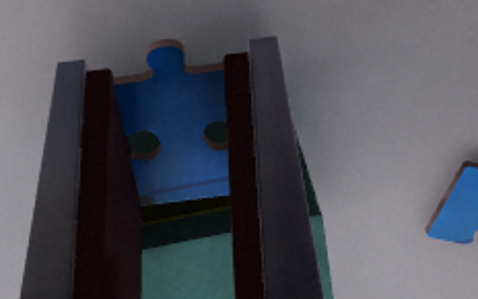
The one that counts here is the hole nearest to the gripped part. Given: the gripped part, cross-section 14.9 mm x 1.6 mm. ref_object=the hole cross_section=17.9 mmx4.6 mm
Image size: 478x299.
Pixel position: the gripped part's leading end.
(193, 195)
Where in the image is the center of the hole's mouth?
(189, 202)
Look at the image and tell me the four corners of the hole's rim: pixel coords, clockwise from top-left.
(122, 204), (253, 178), (258, 200), (125, 226)
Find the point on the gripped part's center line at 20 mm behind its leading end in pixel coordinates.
(169, 75)
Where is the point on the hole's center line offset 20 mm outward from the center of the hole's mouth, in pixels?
(164, 80)
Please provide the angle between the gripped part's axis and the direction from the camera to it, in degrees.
47°
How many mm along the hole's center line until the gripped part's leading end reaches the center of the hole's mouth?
5 mm
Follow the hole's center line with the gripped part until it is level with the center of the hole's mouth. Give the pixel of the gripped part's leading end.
(199, 223)
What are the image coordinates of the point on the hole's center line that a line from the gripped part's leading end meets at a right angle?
(184, 174)
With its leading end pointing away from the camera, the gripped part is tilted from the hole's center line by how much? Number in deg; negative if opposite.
+4
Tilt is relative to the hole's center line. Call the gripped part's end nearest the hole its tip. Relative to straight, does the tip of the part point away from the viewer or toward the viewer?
away
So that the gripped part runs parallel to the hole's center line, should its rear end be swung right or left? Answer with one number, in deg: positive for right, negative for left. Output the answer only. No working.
0
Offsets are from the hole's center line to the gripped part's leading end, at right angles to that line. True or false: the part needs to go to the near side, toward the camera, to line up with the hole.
False
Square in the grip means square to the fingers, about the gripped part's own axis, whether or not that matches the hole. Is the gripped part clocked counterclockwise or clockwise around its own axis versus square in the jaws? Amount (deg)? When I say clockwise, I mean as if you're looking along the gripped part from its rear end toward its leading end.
counterclockwise, 2°
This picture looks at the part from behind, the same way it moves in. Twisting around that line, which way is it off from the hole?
Clockwise.
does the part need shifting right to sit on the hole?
no
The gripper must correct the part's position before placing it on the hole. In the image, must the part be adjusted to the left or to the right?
To the left
